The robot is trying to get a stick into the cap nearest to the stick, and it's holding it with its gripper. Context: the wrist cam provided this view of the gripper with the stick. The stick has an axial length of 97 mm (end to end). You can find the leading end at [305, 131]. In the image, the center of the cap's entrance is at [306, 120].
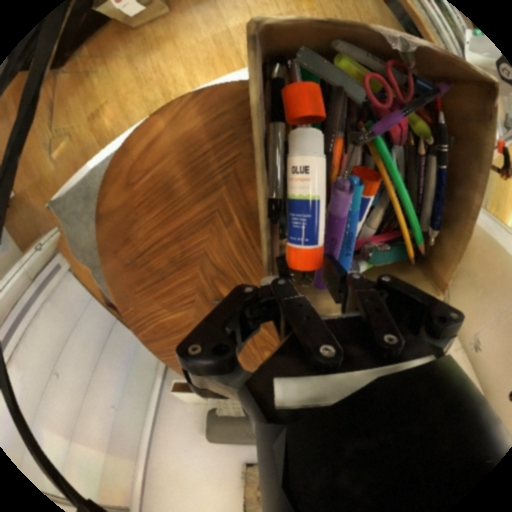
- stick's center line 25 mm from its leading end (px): [307, 165]
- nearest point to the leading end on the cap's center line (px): [308, 130]
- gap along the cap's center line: 7.9 mm
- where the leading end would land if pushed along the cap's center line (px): [303, 120]
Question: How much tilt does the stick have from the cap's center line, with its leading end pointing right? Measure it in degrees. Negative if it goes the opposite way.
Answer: +6
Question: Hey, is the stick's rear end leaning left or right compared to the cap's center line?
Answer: left
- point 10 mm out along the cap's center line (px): [308, 133]
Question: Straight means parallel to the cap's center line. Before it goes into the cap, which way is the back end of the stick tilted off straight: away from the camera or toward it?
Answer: The back end is tilted 5° toward the camera.
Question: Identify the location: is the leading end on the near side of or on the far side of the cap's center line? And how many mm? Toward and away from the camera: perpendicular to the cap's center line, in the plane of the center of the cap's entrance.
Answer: Hard to tell from this view: probably between 10.0 mm to the near side and 3.0 mm to the far side. A closer look or another angle would help.
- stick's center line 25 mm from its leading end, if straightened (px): [311, 165]
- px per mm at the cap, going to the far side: 0.3
